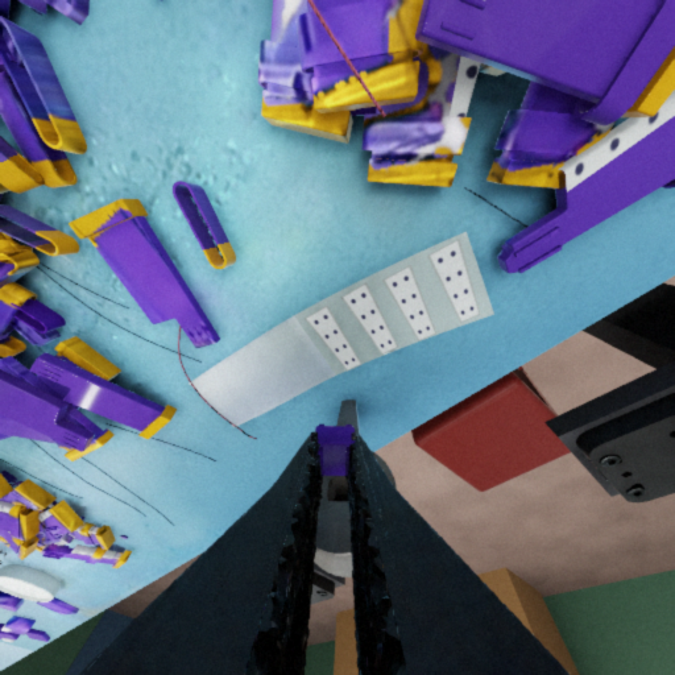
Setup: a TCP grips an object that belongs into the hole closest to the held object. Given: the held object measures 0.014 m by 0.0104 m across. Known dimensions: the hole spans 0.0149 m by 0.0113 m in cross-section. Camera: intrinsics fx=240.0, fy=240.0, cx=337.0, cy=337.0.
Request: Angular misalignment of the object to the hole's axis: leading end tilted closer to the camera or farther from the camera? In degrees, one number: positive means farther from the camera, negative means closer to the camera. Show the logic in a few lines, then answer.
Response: If it were straight, the object would be seen about 37° from end-on
It's seen about 25° from end-on
Its back end leans 37 - 25 = 12° closer to the camera, so its leading end points farther from the camera
Answer: +12
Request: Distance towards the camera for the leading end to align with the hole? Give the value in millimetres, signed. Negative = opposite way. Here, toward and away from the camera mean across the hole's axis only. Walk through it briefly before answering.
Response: Leading end at [335, 467], hole at [342, 488]
Gap along the axis ≈ 26.2 mm
Pushed straight in, it lands at [345, 504]
Its miss has a component of 15.6 px closer to the camera
Scale that way ≈ 2.17 px/mm
Offset = 15.6 / 2.17 = 7.2 mm
Answer: -7.2
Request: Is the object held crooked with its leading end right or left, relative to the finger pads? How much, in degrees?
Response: 0°
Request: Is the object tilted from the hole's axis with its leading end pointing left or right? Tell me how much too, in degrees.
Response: left, 7°
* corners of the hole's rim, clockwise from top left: [329, 477], [358, 477], [358, 501], [326, 501]
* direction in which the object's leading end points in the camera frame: [0.00, 0.80, 0.59]
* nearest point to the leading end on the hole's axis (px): [333, 452]
